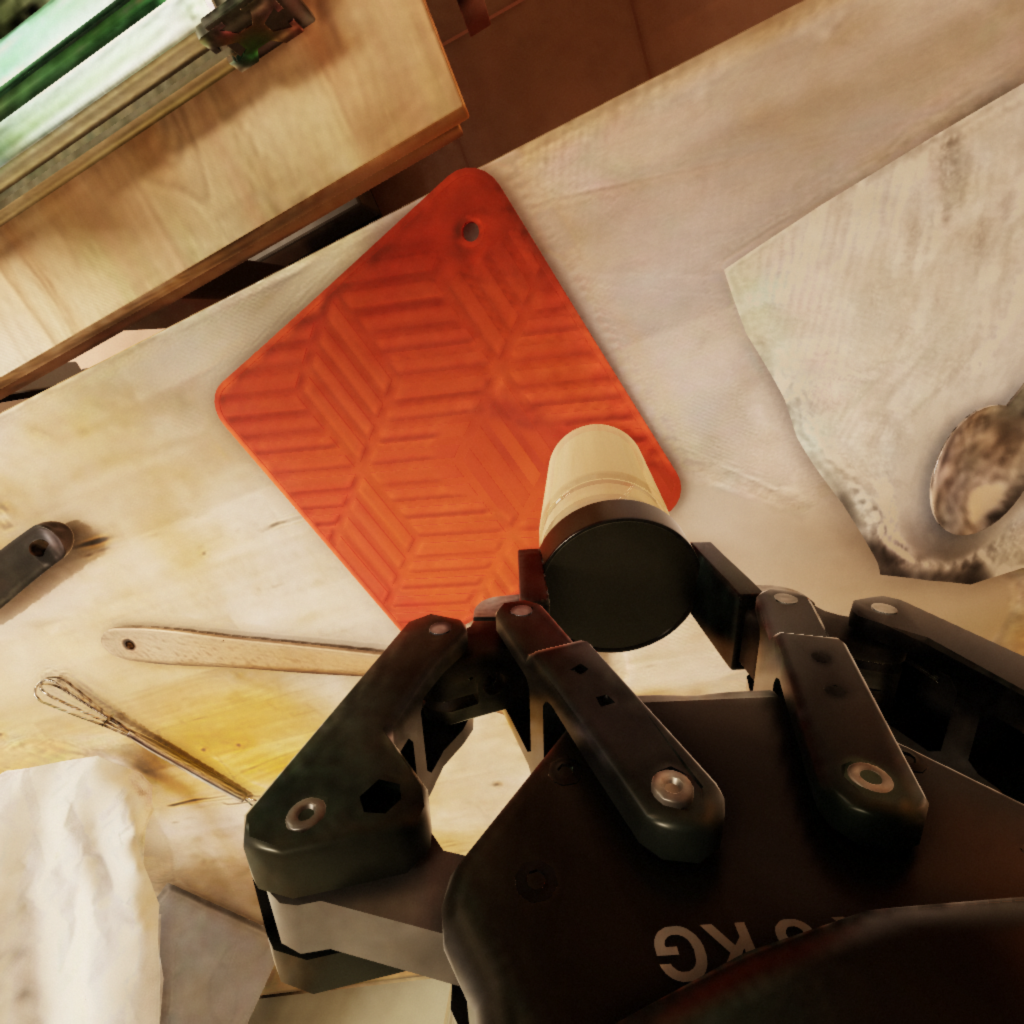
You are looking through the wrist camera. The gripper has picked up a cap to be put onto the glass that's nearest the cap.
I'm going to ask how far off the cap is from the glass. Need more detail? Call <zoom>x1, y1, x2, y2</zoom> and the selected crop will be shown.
<zoom>470, 420, 770, 720</zoom>
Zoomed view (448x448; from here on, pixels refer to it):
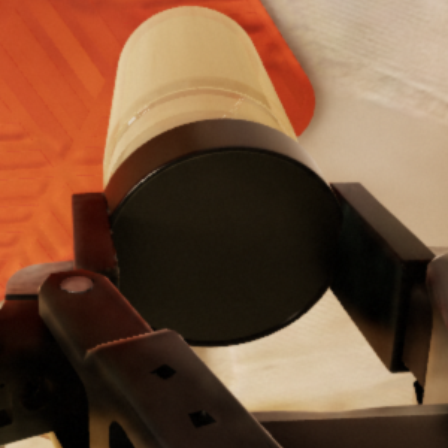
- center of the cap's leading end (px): [211, 221]
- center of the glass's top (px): [205, 204]
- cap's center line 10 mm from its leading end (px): [221, 249]
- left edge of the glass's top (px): [105, 217]
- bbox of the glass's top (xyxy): [104, 110, 308, 290]
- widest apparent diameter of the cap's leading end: 234 px
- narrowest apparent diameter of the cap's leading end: 190 px
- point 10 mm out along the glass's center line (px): [208, 225]
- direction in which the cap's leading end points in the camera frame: [-0.02, -0.46, 0.89]
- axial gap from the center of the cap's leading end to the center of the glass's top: 7.6 mm
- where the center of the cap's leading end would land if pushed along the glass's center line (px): [209, 205]

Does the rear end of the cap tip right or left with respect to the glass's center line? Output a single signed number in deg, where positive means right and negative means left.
6.2

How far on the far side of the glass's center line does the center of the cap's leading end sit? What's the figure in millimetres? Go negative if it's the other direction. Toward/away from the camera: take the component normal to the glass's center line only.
0.4

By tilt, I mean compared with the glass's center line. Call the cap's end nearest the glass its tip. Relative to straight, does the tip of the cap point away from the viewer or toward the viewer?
toward

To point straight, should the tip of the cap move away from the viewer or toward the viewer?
away
